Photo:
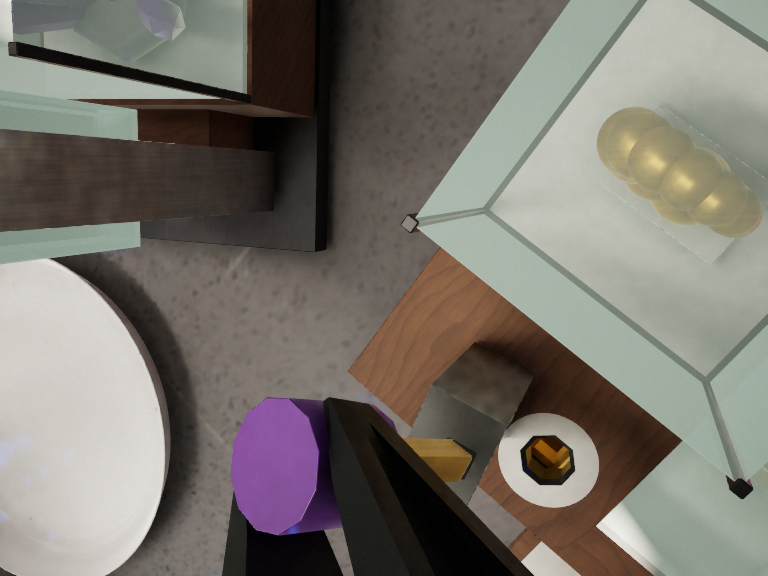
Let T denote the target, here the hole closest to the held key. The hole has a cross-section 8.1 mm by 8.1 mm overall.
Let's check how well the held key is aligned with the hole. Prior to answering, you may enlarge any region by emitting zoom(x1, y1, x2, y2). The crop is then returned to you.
zoom(380, 370, 530, 520)
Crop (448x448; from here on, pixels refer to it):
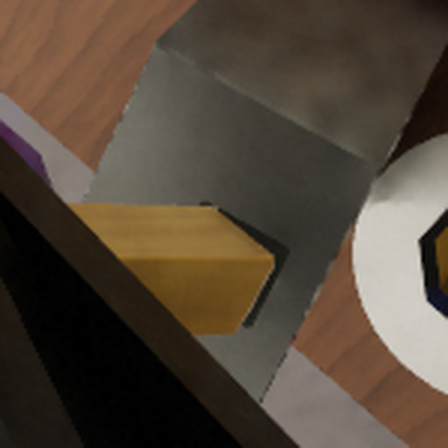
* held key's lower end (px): (243, 269)
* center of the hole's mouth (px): (226, 264)
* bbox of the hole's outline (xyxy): [163, 198, 291, 330]
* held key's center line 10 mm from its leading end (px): (167, 270)
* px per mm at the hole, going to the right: 12.1
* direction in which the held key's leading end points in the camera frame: [0.64, 0.18, 0.74]
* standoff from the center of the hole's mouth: 8.0 mm
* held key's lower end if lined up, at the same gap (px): (201, 303)
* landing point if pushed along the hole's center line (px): (267, 231)
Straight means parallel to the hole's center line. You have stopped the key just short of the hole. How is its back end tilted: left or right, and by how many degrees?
Left, 21°
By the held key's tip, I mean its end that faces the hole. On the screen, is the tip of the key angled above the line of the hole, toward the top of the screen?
No
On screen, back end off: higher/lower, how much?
Higher, 17°
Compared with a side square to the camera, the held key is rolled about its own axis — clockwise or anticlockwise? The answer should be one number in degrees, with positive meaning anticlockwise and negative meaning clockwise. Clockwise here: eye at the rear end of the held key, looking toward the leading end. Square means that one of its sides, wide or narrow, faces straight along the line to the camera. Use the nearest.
-36
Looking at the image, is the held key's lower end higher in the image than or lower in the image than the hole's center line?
higher
